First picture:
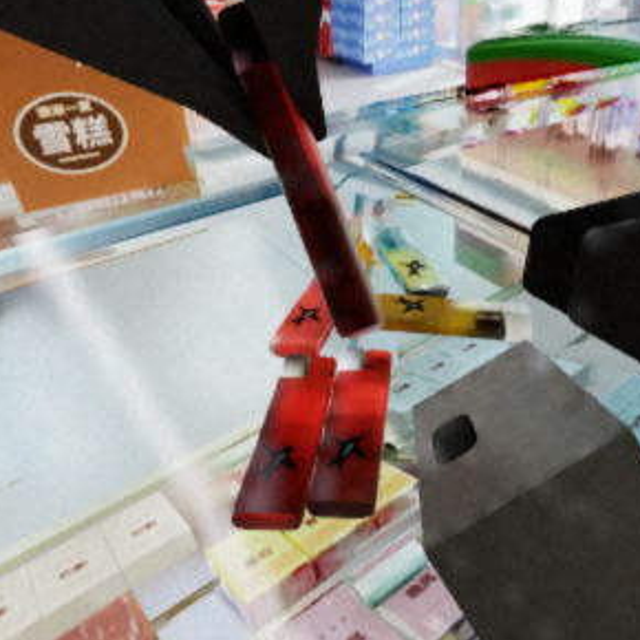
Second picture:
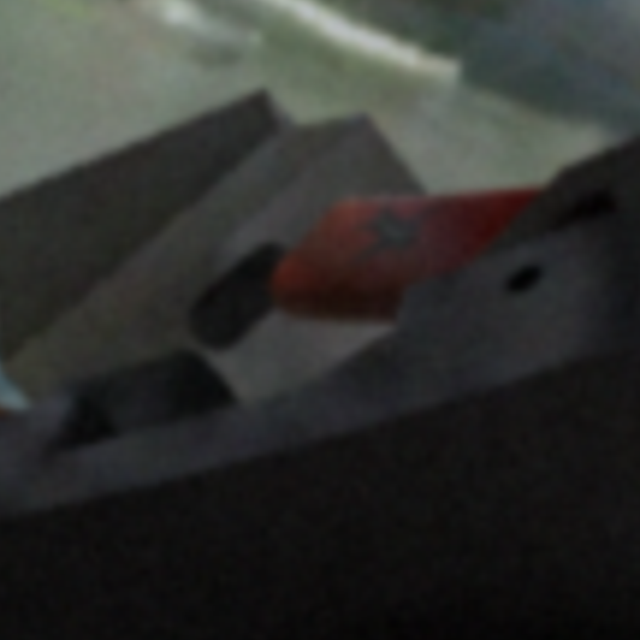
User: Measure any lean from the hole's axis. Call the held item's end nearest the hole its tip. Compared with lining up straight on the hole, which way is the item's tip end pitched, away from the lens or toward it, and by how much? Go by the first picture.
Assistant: Toward the lens, 10.6°
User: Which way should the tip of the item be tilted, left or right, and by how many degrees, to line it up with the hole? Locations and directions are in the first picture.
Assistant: Right, 10.5 degrees
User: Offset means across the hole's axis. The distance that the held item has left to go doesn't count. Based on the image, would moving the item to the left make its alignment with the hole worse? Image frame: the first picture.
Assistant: Yes
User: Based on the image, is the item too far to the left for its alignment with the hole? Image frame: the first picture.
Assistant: Yes
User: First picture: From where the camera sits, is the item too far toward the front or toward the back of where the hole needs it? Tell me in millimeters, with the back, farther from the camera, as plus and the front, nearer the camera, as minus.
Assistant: +5 mm
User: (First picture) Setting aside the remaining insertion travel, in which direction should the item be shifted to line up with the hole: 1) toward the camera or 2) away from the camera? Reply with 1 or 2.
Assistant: 1
